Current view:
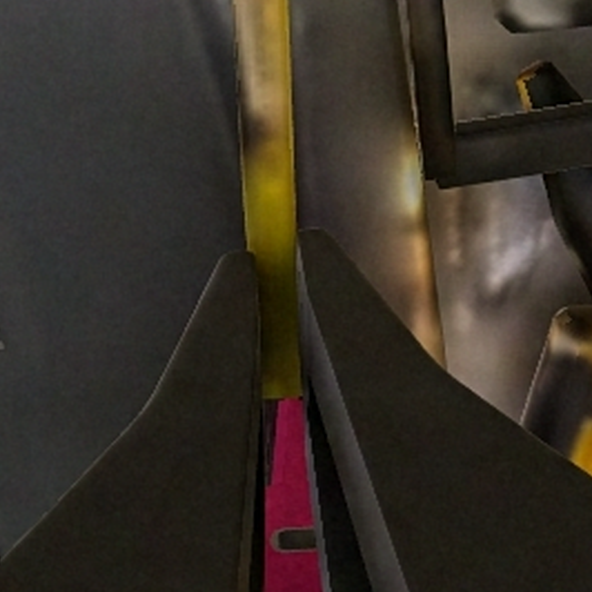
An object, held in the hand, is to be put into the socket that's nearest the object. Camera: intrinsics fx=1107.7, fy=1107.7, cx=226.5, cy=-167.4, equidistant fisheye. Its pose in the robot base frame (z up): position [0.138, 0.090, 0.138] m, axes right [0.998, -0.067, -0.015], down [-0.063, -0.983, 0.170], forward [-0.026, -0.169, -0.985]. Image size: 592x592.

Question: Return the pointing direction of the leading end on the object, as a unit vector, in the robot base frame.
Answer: [-0.02, -0.99, -0.10]
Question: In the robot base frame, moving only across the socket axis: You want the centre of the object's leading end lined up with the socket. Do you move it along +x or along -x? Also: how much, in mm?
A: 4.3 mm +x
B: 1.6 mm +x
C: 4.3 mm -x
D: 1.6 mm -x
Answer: B
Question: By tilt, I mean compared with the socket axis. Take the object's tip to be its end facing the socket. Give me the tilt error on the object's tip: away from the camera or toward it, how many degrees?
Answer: Away from the camera, 6°
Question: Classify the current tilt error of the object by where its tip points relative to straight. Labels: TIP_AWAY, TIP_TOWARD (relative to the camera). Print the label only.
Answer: TIP_AWAY
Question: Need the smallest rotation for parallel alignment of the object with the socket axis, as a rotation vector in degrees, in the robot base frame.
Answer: [-6, 0, 1]
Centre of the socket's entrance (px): [302, 539]
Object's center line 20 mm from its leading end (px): [276, 254]
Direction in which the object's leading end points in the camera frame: [0.05, 0.96, 0.27]
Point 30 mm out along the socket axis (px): [293, 351]
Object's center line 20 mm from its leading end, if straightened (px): [272, 243]
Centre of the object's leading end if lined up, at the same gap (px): [295, 395]
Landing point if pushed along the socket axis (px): [289, 537]
